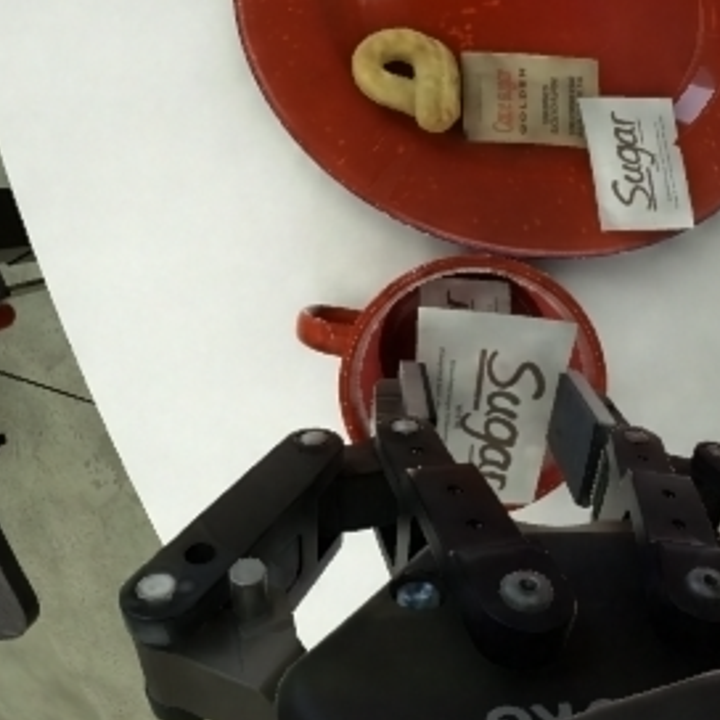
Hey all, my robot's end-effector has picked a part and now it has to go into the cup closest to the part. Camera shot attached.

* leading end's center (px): [480, 418]
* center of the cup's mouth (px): [474, 394]
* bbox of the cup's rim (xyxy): [349, 266, 597, 509]
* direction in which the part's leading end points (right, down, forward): [0.12, -0.55, 0.83]
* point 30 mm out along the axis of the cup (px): [479, 421]
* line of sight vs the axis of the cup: 15 deg
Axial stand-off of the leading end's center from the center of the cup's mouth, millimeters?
Can't tell exactly at this size: roughly 29 to 50 mm. A closer look would help.
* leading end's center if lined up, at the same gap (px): [479, 424]
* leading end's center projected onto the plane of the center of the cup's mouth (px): [475, 388]
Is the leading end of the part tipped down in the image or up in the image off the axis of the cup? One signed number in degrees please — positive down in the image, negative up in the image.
-15
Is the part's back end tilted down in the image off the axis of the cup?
yes
